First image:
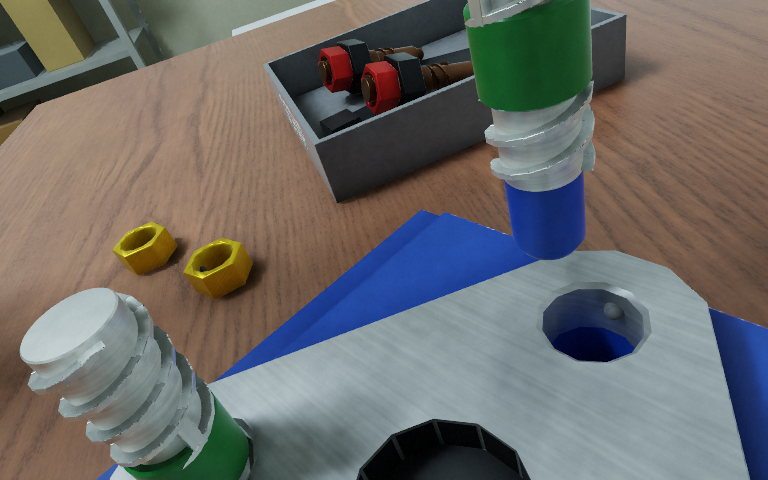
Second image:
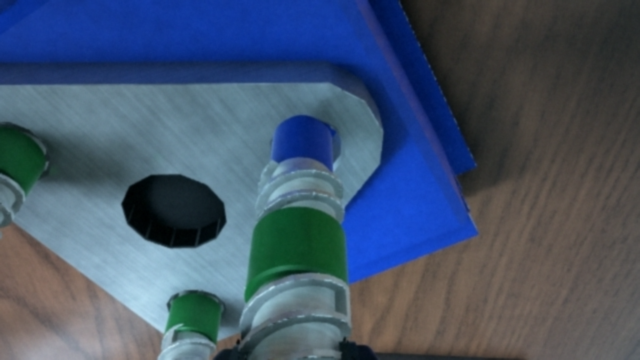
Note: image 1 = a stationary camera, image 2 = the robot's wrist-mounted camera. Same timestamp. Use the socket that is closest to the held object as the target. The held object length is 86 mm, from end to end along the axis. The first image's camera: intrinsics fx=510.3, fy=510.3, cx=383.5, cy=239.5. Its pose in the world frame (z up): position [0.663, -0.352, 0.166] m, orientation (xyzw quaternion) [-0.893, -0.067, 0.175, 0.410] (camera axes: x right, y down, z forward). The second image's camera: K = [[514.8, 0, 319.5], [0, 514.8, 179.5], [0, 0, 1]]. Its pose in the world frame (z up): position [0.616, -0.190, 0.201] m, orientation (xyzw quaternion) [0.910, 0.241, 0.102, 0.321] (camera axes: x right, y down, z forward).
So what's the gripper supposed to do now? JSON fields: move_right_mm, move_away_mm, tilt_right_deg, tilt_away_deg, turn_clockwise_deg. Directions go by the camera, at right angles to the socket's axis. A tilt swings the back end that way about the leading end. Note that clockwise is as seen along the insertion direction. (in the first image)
{"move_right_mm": 7.9, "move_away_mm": -12.1, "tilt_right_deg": 1, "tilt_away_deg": 2, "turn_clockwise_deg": 0}
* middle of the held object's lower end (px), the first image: (549, 241)
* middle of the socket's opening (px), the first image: (591, 319)
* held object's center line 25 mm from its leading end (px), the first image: (539, 148)
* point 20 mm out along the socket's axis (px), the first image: (590, 252)
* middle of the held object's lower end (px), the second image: (302, 134)
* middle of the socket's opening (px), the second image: (307, 149)
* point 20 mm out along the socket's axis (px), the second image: (308, 191)
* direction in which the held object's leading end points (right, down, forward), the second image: [-0.01, -0.65, 0.76]
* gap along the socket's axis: 12.8 mm
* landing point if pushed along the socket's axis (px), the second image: (302, 109)
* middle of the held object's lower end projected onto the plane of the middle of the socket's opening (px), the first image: (552, 281)
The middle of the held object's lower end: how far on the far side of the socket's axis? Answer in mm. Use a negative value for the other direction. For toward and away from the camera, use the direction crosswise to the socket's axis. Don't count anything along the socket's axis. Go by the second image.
-14.5
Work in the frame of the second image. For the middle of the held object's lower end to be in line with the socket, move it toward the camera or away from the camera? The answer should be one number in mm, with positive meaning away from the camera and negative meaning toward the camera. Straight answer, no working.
14.5
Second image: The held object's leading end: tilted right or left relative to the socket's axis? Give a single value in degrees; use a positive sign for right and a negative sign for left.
1
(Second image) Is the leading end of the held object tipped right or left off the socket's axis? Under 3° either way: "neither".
neither
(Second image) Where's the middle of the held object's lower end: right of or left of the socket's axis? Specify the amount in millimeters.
1.4 mm left
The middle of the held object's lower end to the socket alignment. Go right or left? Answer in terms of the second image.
right
